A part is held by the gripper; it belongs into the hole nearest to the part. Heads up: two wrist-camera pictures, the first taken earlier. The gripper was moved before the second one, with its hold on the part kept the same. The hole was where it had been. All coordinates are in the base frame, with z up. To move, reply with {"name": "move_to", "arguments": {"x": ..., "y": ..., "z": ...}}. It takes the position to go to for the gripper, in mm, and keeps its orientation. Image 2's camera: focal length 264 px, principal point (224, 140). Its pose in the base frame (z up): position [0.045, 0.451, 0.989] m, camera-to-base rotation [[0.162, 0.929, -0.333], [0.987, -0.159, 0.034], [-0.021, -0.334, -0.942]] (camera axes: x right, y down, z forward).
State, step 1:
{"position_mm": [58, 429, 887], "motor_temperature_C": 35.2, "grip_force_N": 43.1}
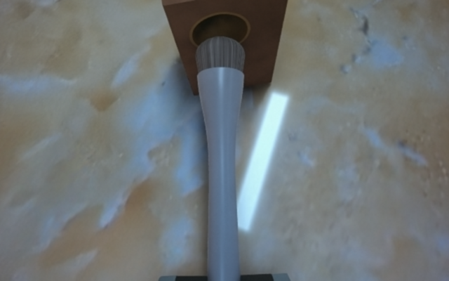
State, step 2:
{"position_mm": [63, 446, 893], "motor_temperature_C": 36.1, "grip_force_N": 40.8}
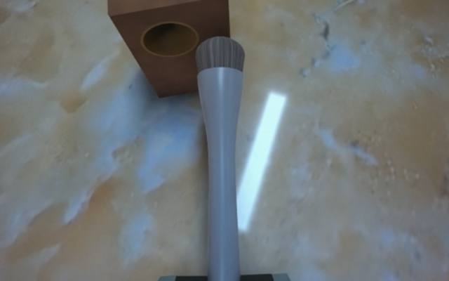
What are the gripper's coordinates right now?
[63, 446, 893]
